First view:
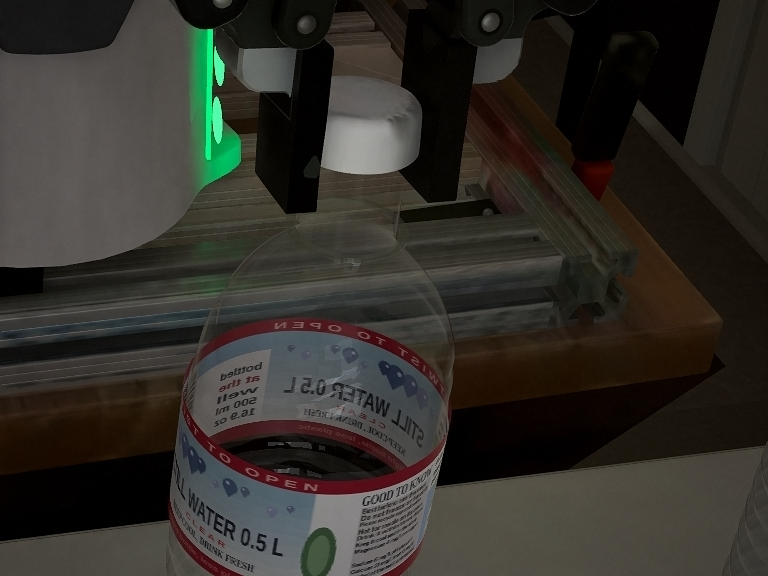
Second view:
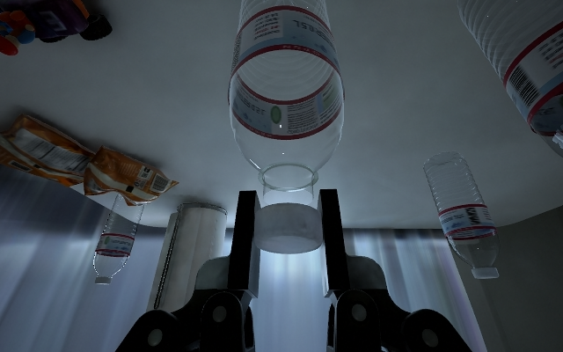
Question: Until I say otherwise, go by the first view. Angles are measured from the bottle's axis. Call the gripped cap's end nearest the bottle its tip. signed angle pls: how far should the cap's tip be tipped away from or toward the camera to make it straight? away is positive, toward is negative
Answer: +4°
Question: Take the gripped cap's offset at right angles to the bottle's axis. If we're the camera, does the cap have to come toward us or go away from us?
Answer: toward us
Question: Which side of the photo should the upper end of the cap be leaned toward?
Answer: The right.
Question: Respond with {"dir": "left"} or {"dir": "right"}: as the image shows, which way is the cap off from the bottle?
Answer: {"dir": "left"}
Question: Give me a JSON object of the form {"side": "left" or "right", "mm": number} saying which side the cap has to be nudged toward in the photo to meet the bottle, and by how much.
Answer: {"side": "right", "mm": 1}
